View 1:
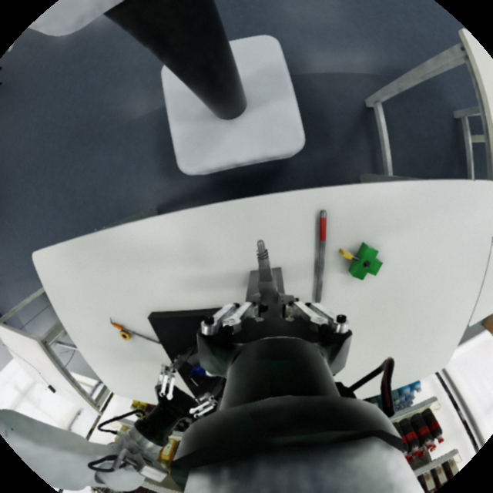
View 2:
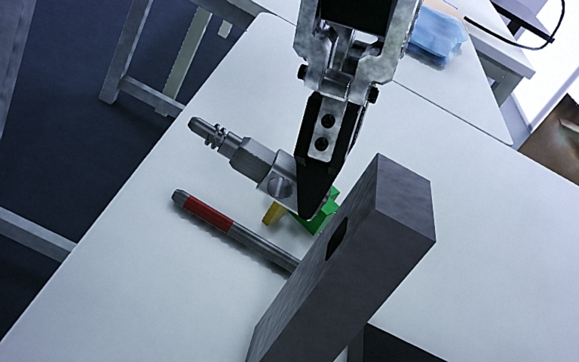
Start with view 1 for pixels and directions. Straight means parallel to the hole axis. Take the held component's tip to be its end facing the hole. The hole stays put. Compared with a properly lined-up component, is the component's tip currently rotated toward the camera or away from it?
The tip is rotated 4° away from the camera.

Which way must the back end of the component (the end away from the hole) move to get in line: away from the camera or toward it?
Away from the camera

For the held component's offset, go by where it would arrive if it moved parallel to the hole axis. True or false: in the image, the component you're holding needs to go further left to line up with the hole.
True

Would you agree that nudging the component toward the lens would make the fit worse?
Yes
